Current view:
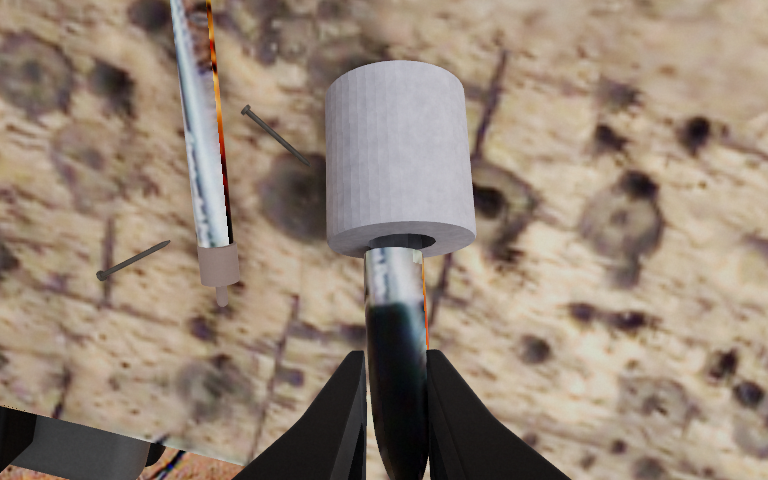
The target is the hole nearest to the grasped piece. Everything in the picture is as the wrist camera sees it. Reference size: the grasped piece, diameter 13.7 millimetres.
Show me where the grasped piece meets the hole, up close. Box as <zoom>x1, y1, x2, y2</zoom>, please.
<zoom>280, 150, 610, 480</zoom>
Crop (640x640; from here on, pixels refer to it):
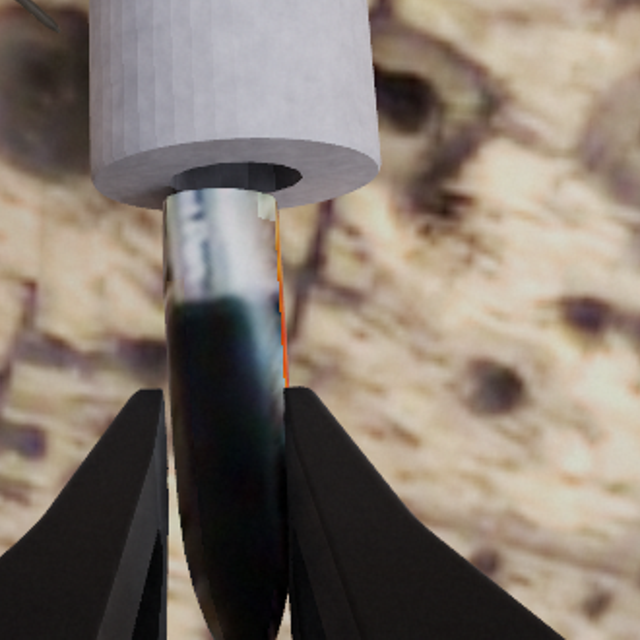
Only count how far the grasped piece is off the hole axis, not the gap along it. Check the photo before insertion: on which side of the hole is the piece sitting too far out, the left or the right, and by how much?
The left, 1.9 mm
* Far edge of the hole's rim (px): x=235, y=196
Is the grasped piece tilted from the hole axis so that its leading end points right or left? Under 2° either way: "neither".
neither
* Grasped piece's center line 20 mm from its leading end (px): x=226, y=373
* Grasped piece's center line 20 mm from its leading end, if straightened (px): x=227, y=373
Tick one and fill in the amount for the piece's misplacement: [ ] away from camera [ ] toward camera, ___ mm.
Away from camera, 4.8 mm
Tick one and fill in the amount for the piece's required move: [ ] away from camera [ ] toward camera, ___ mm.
Toward camera, 4.8 mm
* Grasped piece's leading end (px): x=219, y=200
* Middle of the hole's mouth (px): x=235, y=180
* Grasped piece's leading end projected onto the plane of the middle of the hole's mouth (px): x=219, y=191
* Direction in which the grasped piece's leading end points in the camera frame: [-0.03, -0.97, 0.25]
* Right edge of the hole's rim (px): x=302, y=177
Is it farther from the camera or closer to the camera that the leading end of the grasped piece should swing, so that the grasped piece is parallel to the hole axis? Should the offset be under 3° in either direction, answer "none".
none
